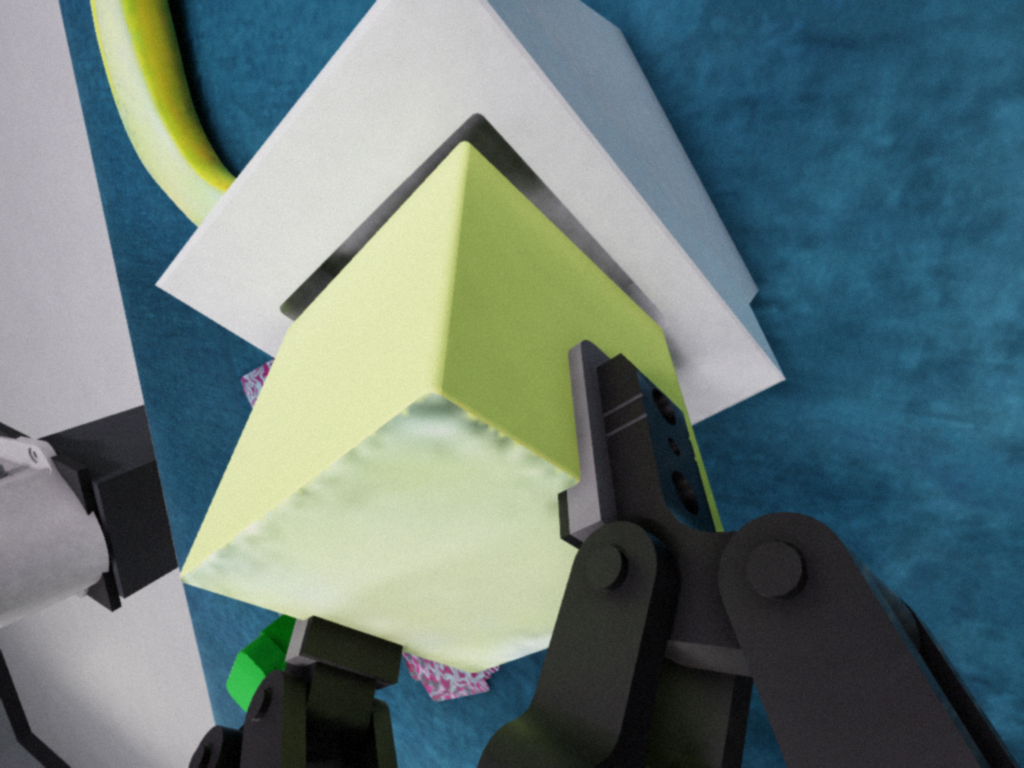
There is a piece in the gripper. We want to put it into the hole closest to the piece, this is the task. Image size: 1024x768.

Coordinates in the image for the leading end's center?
[475, 327]

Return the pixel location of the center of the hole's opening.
[476, 316]

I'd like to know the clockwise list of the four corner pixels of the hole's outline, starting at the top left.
[275, 308], [477, 108], [671, 323], [475, 441]

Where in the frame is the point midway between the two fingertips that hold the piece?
[473, 458]

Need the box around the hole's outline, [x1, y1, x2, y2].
[275, 108, 671, 441]

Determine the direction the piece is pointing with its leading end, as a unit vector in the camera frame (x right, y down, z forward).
[0.00, -0.72, 0.70]

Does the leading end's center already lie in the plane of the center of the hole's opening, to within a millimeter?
Yes

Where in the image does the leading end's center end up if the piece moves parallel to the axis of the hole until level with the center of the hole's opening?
[475, 326]

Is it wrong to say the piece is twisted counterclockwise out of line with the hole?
No

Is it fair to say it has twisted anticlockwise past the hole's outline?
Yes

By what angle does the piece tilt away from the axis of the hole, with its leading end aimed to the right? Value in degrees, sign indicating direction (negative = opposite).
-0.1

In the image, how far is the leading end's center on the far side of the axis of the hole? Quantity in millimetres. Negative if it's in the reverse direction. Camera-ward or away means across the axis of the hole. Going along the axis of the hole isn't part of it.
3.4
